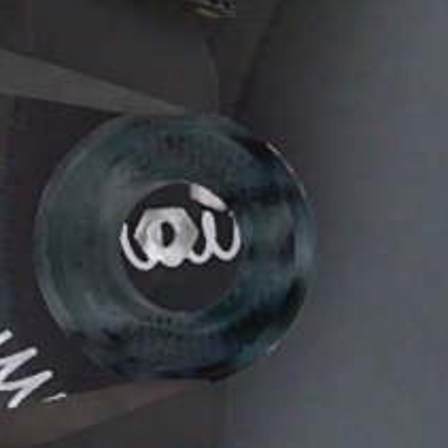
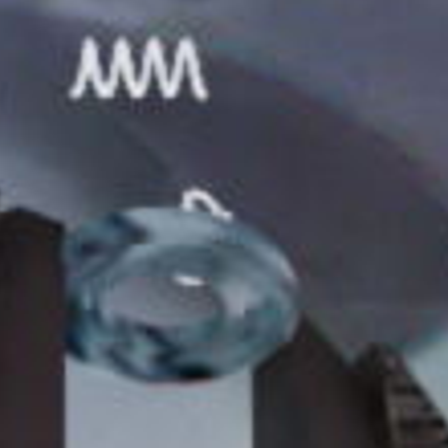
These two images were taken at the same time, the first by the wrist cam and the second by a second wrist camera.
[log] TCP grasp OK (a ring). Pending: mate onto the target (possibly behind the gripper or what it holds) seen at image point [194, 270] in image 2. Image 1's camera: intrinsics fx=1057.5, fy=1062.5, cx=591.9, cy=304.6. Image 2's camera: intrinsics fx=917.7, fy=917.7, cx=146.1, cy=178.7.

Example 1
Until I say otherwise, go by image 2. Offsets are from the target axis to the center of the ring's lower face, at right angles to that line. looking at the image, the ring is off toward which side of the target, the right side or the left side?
the left side

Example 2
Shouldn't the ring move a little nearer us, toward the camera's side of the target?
Yes

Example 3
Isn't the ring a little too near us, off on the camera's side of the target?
No
